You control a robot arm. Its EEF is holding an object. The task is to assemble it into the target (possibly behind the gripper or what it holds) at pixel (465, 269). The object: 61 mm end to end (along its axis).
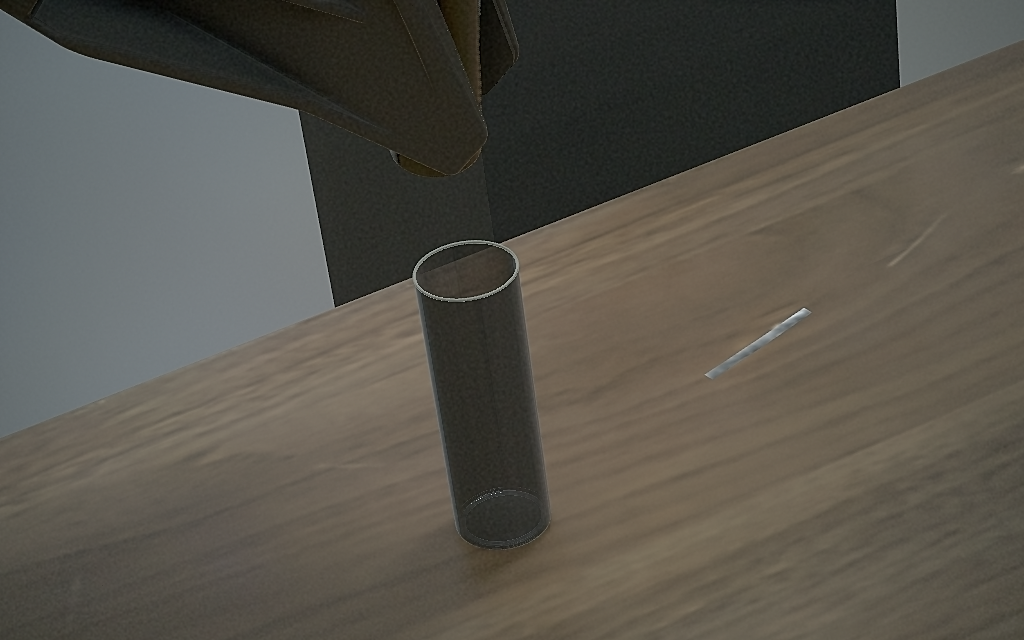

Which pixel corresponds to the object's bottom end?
(435, 147)
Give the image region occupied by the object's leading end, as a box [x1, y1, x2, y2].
[389, 115, 481, 179]
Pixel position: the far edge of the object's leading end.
(431, 115)
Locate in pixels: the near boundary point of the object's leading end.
(439, 179)
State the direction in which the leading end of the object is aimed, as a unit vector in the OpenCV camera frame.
[0.00, 0.68, 0.73]
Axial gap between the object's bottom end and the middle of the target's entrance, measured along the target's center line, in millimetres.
25.8 mm
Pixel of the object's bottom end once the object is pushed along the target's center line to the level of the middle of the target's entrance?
(454, 271)
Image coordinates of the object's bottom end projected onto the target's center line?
(446, 145)
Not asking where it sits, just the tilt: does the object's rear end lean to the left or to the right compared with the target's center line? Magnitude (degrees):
5° right
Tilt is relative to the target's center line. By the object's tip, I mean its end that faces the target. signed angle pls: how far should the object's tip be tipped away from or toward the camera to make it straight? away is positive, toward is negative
-13°
